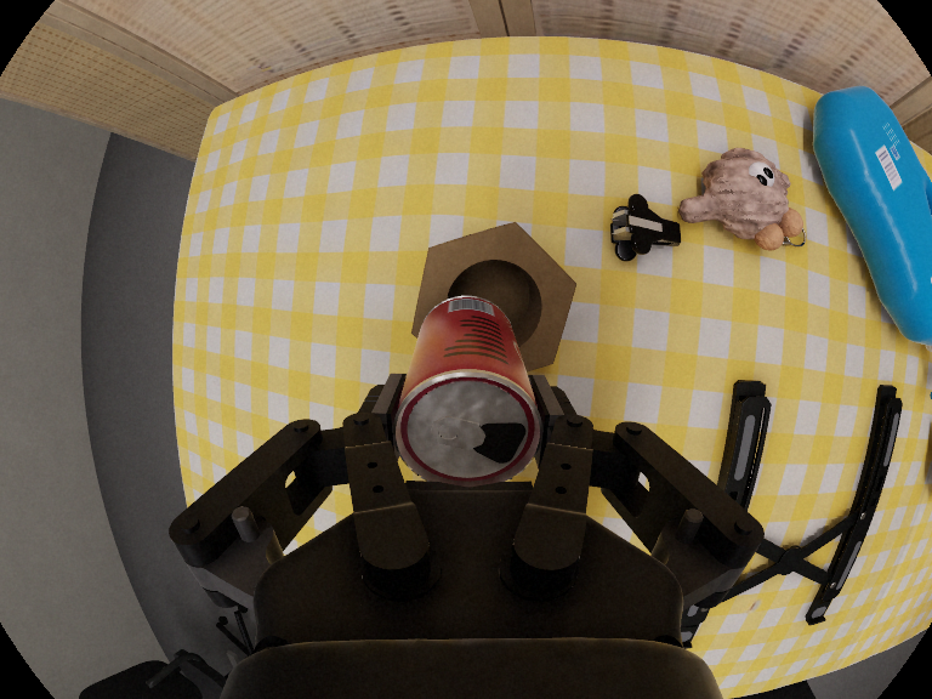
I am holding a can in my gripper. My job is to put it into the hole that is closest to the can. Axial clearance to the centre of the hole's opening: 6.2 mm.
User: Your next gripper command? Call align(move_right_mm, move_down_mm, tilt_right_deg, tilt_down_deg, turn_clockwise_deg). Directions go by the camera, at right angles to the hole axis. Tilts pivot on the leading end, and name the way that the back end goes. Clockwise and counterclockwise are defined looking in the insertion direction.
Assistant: align(15.3, -16.2, 0, -7, 0)

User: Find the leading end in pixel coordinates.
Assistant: (466, 340)

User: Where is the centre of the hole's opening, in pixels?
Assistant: (494, 308)

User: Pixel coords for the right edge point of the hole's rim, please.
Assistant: (541, 308)

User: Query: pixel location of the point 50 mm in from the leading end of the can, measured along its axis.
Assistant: (467, 386)

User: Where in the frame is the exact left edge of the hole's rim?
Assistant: (445, 308)

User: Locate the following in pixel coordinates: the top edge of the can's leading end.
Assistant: (466, 294)

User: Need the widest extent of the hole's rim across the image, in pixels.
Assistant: 96 px

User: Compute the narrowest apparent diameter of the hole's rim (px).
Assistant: 94 px

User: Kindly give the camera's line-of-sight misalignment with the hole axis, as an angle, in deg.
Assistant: 12 degrees

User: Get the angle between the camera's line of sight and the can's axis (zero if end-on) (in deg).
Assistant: 23 degrees

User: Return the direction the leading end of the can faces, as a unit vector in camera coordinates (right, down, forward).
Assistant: [0.00, -0.41, 0.91]

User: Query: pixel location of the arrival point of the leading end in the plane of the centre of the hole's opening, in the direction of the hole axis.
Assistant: (466, 336)

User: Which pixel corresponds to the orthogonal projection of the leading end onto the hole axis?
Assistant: (495, 310)
